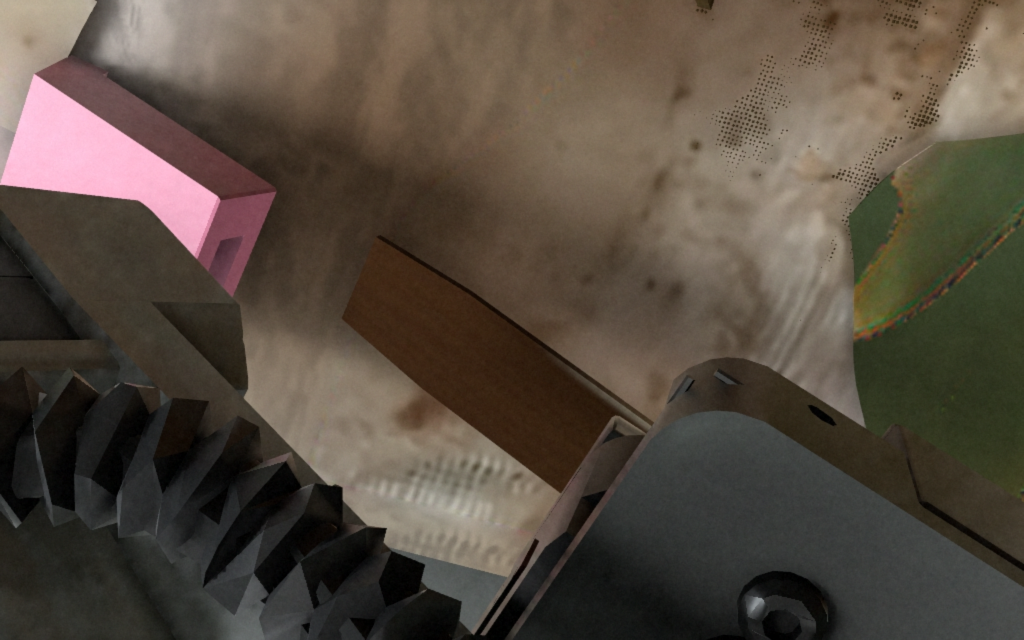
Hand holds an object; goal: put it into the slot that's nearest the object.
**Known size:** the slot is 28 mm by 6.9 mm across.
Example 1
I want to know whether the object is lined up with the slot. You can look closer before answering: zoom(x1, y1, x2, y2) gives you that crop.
zoom(170, 0, 760, 590)
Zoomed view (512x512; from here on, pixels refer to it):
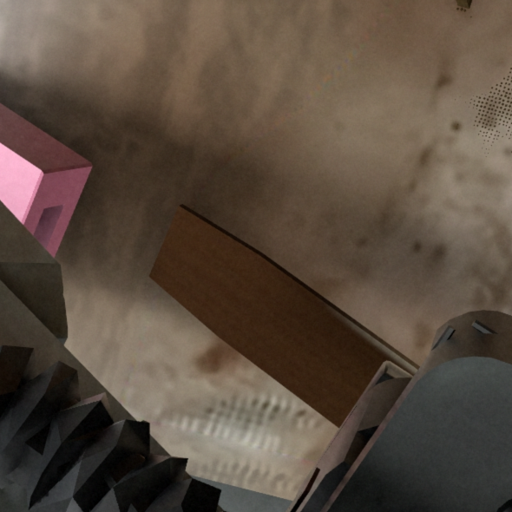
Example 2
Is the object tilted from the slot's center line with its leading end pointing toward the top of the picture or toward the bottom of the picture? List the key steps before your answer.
Leading end at (165, 241)
30 mm back along its center line: (277, 324)
If it were straight, that would be at (281, 318)
The difference has a component of 7.2 px toward the bottom of the picture
At about 4.93 px/mm, that's 7.2 / 4.93 = 1.5 mm
Its back end leans asin(1.5 / 30) = 3° that way, so its leading end points toward the top of the picture
Answer: Up
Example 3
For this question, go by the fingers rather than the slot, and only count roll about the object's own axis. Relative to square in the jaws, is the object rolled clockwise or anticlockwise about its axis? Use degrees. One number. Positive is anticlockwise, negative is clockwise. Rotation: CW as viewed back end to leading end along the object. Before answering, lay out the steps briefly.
Across its leading end, its midline runs from (150, 275) to (180, 204)
Square in the fingers, that would run from (145, 278) to (186, 202)
So it's rolled about 12° anticlockwise
Answer: 12
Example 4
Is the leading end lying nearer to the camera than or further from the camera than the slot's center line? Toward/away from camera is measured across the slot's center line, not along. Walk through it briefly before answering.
Leading end at (165, 241), slot at (31, 263)
Gap along the axis ≈ 19.6 mm
Pushed straight in, it lands at (92, 193)
Its miss has a component of 9.3 px further from the camera
Scale that way ≈ 2.12 px/mm
Offset = 9.3 / 2.12 = 4.4 mm
Answer: Further
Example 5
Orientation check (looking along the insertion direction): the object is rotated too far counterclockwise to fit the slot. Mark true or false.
True
